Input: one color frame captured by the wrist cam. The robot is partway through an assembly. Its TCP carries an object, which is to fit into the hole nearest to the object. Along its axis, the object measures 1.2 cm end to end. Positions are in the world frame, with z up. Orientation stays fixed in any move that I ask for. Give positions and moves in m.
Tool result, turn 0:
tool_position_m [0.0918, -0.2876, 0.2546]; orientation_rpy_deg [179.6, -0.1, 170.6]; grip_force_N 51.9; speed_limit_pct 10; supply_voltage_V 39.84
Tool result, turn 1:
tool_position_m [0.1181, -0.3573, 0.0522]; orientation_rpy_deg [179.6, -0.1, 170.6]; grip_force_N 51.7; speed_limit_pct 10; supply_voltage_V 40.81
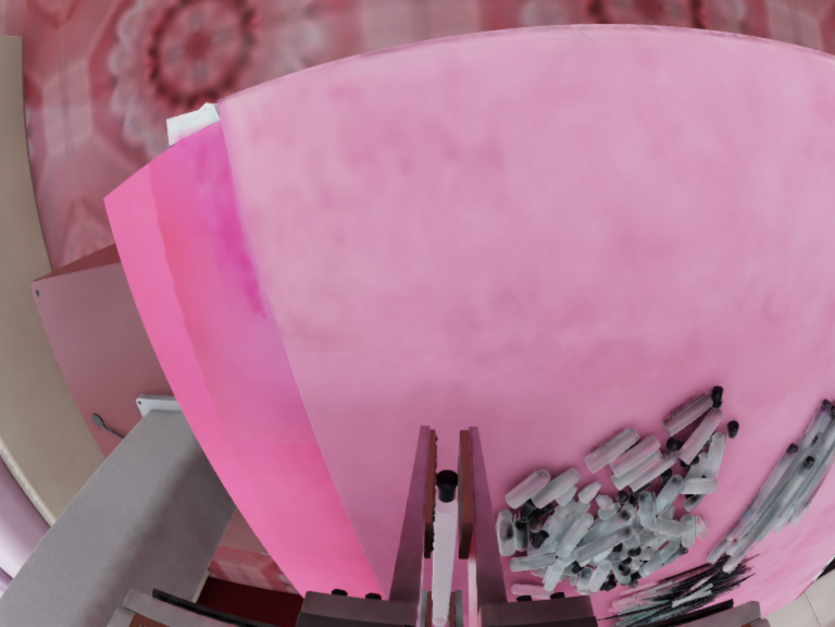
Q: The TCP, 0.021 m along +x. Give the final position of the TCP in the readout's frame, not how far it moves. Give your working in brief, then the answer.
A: Now at [0.1181, -0.3573, 0.0522]
Move by [0.0210, 0.0000, 0.0000]
x: 0.1181 + 0.0210 = 0.1391
y: -0.3573 + 0.0000 = -0.3573
z: 0.0522 + 0.0000 = 0.0522
=> [0.1391, -0.3573, 0.0522]
